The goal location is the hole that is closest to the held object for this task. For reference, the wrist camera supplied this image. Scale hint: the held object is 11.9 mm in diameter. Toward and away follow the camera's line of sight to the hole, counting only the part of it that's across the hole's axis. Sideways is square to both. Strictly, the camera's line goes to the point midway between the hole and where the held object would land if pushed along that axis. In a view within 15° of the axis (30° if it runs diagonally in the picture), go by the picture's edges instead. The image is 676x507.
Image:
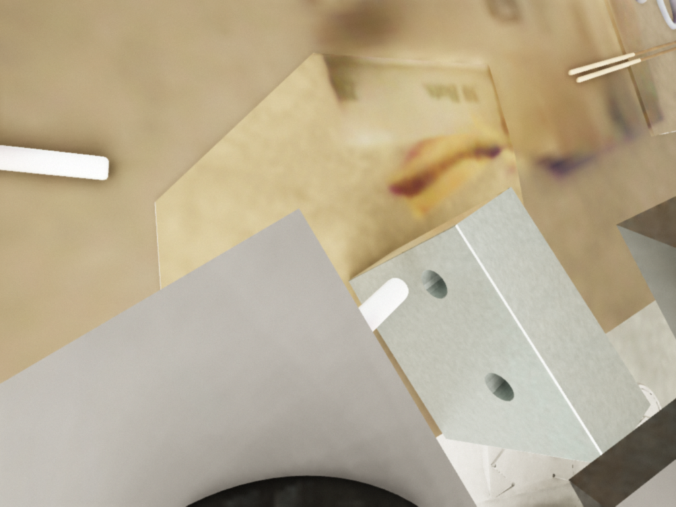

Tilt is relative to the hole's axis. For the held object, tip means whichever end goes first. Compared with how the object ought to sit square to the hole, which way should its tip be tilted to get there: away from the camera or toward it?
Toward it
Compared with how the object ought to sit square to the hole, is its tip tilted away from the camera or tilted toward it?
Away from the camera
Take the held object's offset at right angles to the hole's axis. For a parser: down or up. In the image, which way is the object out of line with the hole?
up
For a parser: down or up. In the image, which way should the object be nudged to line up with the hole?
down
